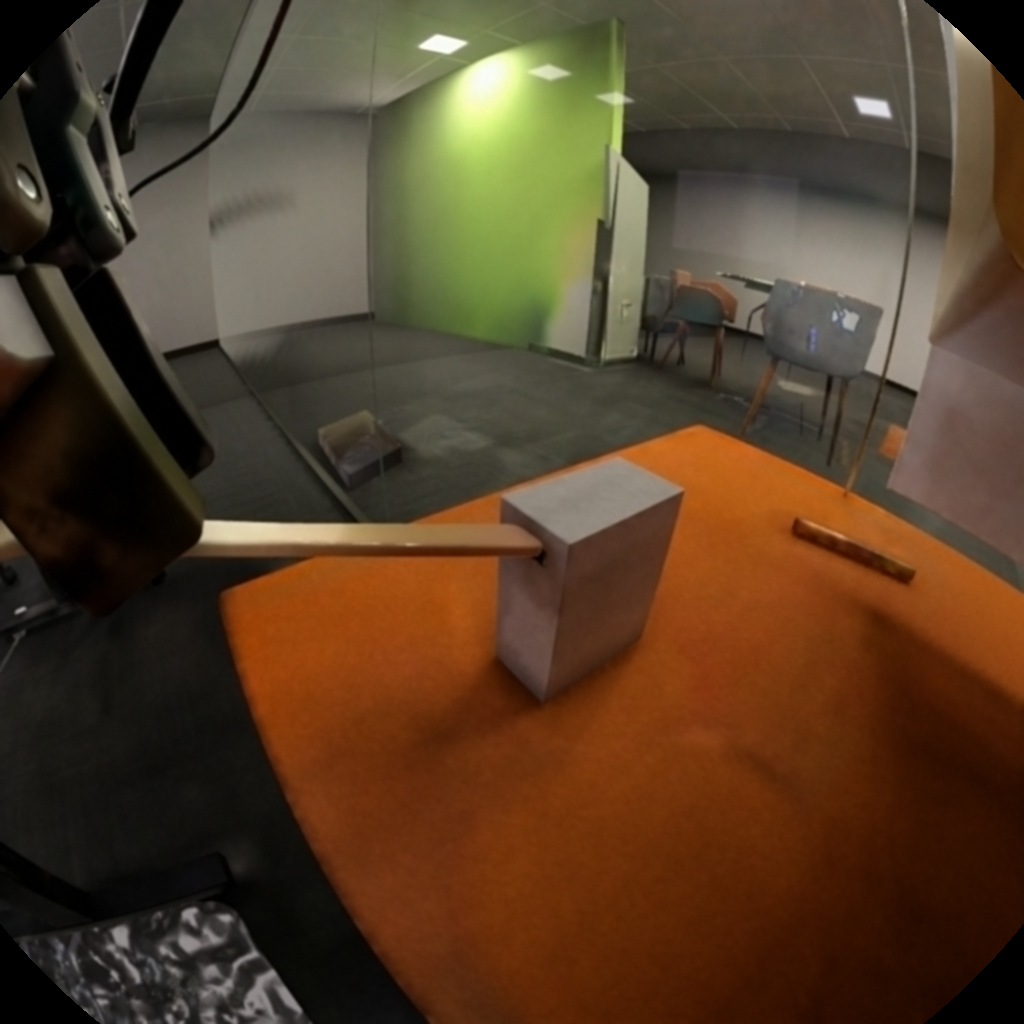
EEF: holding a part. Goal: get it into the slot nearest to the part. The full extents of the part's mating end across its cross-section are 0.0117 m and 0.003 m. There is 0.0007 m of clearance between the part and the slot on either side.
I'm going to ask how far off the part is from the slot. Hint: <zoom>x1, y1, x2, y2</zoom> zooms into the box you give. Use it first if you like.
<zoom>400, 470, 620, 690</zoom>
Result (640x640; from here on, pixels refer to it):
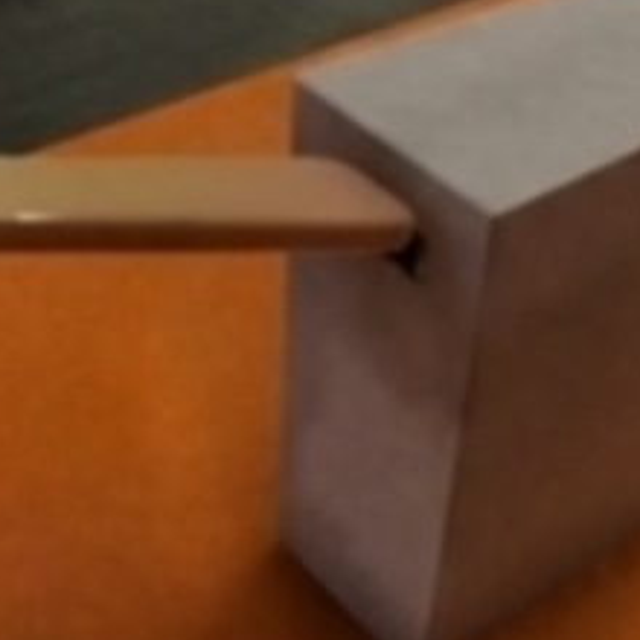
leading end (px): (378, 203)
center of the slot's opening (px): (369, 222)
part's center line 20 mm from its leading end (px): (193, 204)
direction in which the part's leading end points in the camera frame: [0.71, 0.04, 0.70]
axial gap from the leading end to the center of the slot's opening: 2.0 mm
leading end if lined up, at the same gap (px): (351, 229)
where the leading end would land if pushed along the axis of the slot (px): (396, 195)
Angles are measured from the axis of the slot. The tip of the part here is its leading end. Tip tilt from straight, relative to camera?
16° away from the camera.
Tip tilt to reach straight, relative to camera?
16° toward the camera.
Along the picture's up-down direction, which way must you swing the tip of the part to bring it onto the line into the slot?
Upward
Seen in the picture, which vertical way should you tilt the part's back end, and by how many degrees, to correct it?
Down, 15°
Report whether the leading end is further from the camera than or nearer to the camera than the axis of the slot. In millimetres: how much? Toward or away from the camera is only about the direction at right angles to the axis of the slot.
5.6 mm nearer
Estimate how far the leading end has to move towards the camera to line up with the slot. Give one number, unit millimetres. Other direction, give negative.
-5.6
